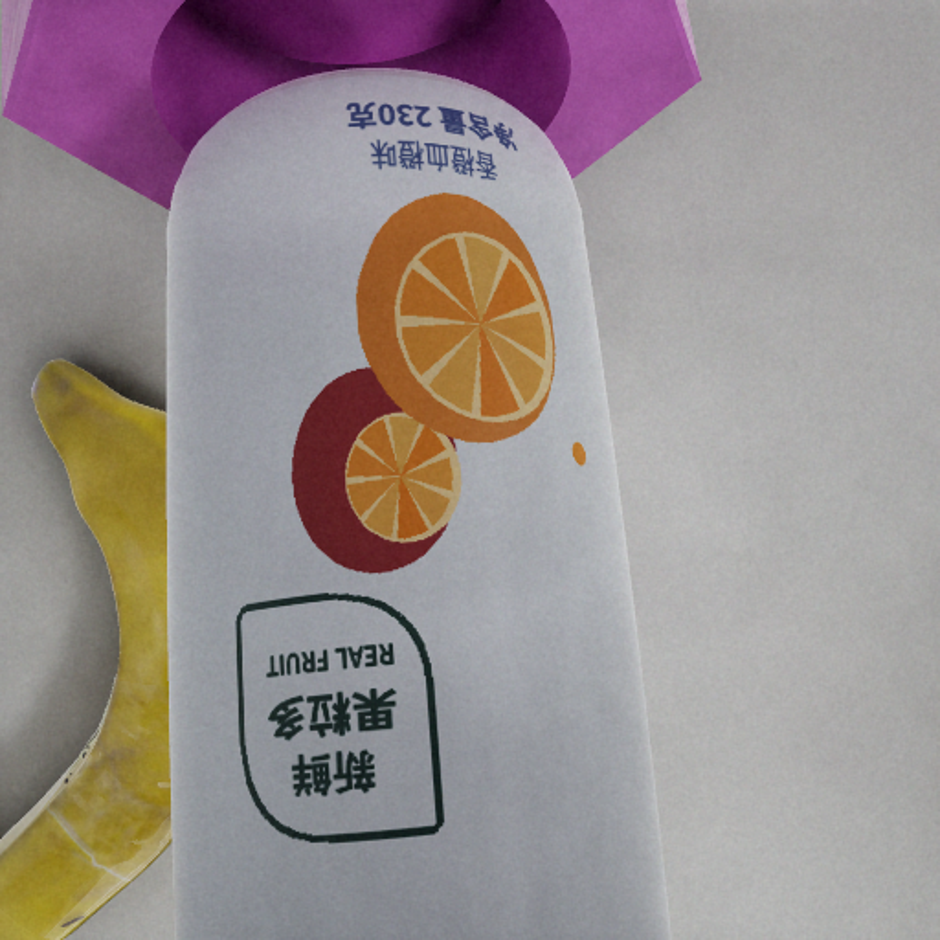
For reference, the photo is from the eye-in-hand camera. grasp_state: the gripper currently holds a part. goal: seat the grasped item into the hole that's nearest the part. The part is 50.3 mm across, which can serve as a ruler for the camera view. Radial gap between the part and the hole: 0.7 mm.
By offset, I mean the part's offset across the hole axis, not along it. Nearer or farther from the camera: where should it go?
nearer

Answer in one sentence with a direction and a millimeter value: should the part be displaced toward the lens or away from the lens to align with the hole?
It should be displaced 3 mm toward the lens.

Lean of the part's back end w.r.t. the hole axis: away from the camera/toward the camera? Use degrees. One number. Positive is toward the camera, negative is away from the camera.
2

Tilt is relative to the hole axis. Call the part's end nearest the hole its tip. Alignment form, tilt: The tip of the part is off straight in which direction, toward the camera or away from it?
The tip is off straight by 2° away from the camera.

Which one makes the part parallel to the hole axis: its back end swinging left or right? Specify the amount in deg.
right, 2°

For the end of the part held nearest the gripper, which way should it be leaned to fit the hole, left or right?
right

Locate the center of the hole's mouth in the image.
(367, 101)

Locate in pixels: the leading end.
(375, 176)

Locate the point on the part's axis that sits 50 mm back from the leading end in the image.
(402, 564)

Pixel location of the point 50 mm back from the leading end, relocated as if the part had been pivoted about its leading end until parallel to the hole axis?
(417, 565)

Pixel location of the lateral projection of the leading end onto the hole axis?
(374, 164)

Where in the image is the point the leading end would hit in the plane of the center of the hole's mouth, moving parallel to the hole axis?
(368, 114)
